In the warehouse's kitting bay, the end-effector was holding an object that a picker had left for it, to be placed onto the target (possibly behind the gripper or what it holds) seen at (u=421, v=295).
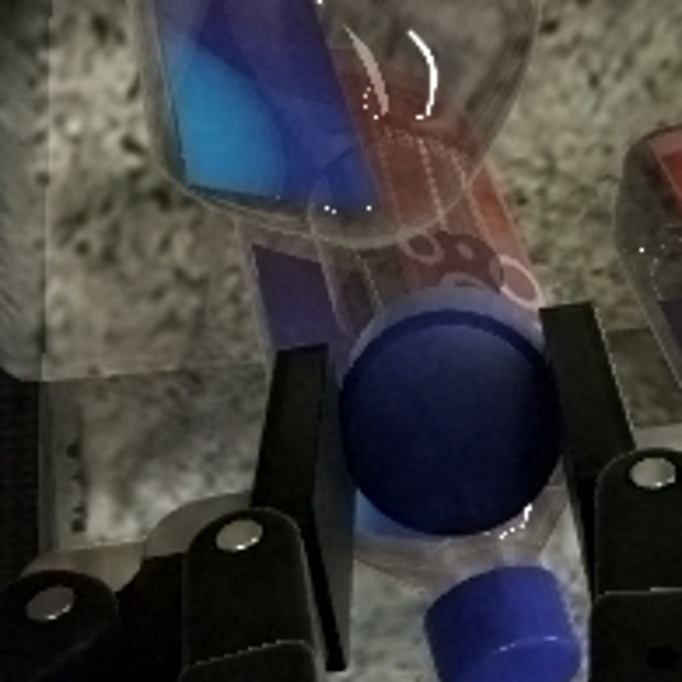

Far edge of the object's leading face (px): [478, 499]
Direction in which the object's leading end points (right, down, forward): [0.03, 0.00, 1.00]
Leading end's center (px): [451, 393]
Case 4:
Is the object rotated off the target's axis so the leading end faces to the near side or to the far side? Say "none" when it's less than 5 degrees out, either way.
Far side
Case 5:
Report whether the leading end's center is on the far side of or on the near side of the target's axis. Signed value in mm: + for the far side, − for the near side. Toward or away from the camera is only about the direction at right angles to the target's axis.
5.4
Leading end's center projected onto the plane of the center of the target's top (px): [426, 317]
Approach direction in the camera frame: [-0.26, -0.61, 0.75]
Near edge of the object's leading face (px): [425, 287]
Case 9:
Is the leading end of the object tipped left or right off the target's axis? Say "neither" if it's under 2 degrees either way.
Right
